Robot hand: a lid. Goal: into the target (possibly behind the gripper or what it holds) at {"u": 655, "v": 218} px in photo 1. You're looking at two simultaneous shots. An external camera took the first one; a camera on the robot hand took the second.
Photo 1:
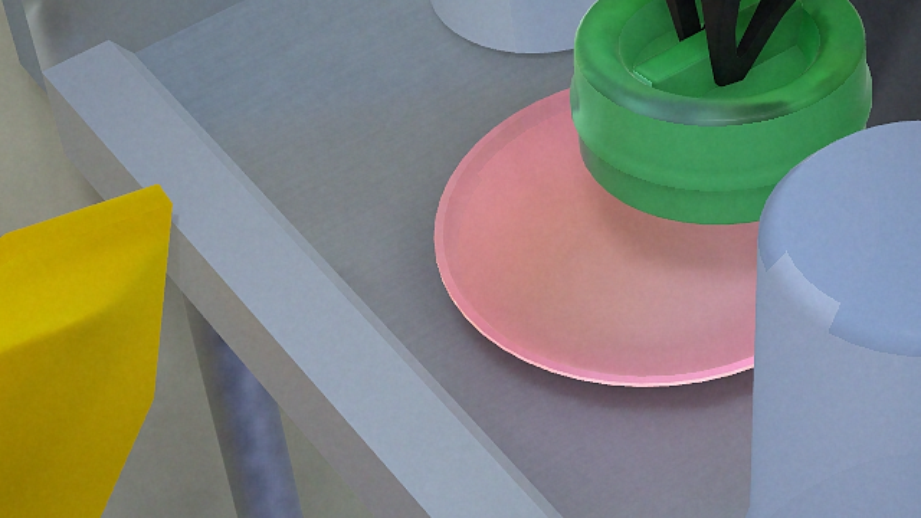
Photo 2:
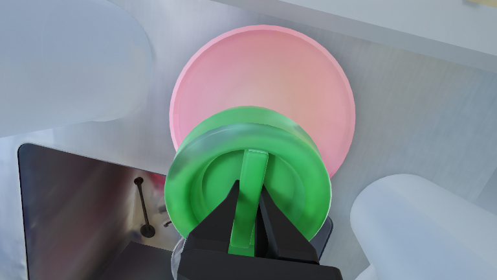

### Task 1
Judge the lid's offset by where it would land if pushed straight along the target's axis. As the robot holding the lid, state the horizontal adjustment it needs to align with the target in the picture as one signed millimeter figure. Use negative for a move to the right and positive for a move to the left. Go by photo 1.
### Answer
+31 mm

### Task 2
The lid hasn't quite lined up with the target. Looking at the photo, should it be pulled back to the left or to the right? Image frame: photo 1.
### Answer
It should be pulled back to the left.

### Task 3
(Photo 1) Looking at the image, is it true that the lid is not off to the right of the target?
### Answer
No

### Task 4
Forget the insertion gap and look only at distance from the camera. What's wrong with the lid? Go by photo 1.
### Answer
Too far from the camera.

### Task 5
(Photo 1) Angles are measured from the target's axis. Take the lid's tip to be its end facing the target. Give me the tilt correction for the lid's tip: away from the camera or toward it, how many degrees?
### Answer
Away from the camera, 5.3°

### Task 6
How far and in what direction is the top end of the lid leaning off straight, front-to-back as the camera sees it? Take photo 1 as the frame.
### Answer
5.3° away from the camera

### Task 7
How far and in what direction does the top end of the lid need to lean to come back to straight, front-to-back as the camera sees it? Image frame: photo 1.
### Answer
5.3° toward the camera
